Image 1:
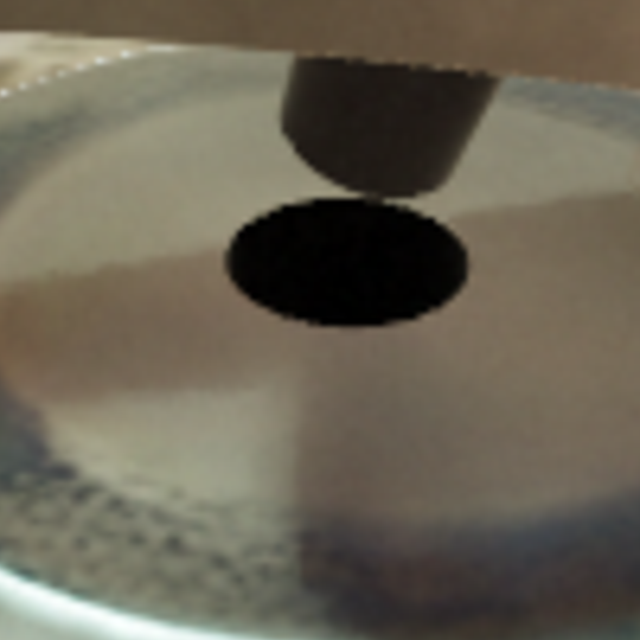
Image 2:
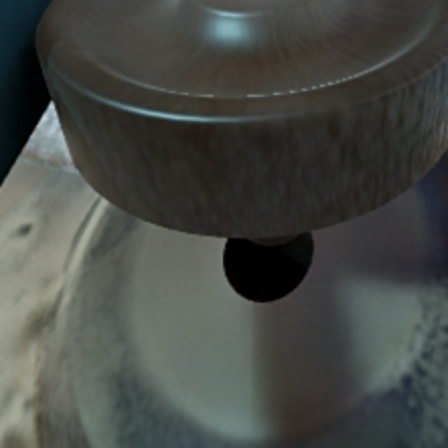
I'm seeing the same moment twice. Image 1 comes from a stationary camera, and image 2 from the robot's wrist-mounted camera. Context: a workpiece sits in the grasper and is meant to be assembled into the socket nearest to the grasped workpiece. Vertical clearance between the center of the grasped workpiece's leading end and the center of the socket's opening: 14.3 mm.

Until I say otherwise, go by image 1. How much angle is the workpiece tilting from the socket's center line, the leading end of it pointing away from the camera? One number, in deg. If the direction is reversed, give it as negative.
11
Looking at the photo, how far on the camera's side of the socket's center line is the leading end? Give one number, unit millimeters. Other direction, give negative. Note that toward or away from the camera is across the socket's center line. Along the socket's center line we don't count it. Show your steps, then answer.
Image 1: leading end at (365, 142), socket at (347, 259)
Image 2: leading end at (272, 216), socket at (267, 250)
Let g be the gap along the axis, d the offset away from image 1's camera, and s the offset to the right in image 1
s ≈ 1.3 mm
In image 1 it looks 9.3 mm out along the axis: 0.85 g + 0.53 d = 9.3
In image 2 it looks 4.6 mm across the axis (right is positive): -0.69 d + 0.73 s = 4.6
Solving: g = 14.2 mm, d = -5.3 mm
Final answer: 5.3
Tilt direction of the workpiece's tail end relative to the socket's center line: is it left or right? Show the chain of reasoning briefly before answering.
Leading end at (365, 142)
10 mm back along its center line: (402, 45)
If it were straight, that would be at (366, 28)
The difference has a component of 35.4 px right
At about 13.12 px/mm, that's 35.4 / 13.12 = 2.7 mm
Its tail end leans asin(2.7 / 10) = 16° that way, so its leading end points left
Final answer: right
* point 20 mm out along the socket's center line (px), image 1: (349, 50)
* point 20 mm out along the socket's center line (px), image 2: (237, 208)
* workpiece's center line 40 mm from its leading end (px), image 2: (260, 52)
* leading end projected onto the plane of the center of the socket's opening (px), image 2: (291, 246)
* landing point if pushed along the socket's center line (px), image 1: (362, 293)
